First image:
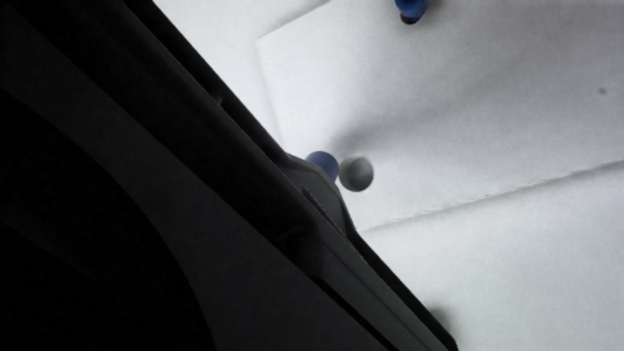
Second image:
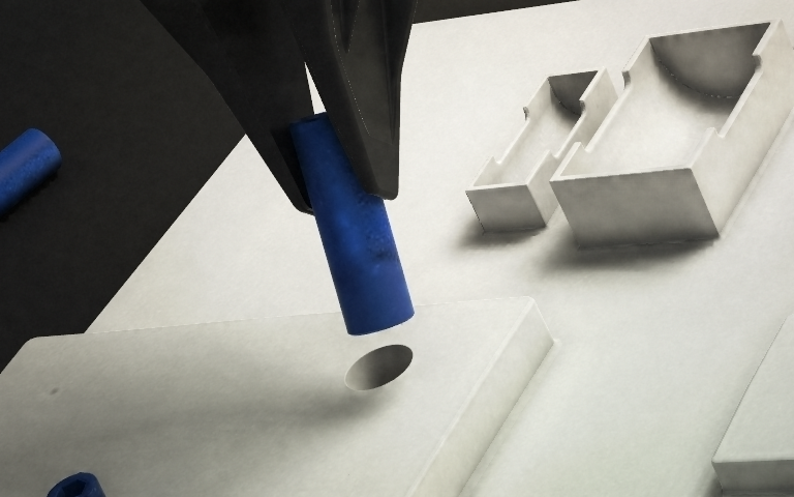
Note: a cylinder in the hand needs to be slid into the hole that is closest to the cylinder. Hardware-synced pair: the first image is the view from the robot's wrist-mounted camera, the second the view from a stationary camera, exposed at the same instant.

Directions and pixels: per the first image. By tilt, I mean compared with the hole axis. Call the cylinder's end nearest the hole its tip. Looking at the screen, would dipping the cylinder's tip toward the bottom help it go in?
Yes

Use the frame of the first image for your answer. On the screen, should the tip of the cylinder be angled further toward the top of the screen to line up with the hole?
No

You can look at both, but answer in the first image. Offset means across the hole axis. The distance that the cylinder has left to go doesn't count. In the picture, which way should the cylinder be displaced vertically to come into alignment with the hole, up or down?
Down

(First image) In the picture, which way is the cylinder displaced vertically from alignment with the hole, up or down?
Up

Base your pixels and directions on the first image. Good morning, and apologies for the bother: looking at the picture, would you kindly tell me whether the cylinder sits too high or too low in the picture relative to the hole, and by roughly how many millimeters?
Too high, by 1 mm

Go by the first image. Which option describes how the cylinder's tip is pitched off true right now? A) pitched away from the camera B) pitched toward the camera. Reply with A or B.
A

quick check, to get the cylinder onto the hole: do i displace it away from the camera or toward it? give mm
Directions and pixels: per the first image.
toward the camera, 11 mm
